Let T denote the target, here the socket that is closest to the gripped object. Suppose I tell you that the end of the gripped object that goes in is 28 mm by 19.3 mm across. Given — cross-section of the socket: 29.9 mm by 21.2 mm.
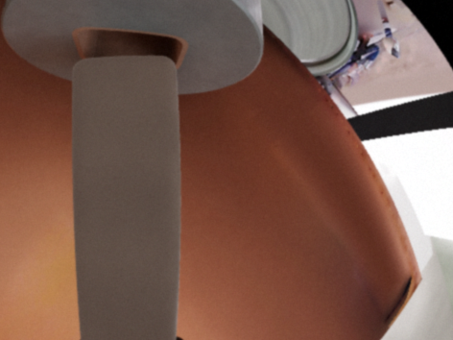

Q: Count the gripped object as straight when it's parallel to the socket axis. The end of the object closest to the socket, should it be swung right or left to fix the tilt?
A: It should be swung right.
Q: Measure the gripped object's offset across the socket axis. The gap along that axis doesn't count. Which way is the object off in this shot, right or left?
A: It's off to the left.
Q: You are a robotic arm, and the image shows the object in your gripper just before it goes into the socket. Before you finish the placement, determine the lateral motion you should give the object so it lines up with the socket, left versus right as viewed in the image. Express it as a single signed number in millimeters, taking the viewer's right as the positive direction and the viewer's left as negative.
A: +0.8 mm
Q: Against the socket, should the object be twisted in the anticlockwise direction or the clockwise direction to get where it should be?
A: clockwise
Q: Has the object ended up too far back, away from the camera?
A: No
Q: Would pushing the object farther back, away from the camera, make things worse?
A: No
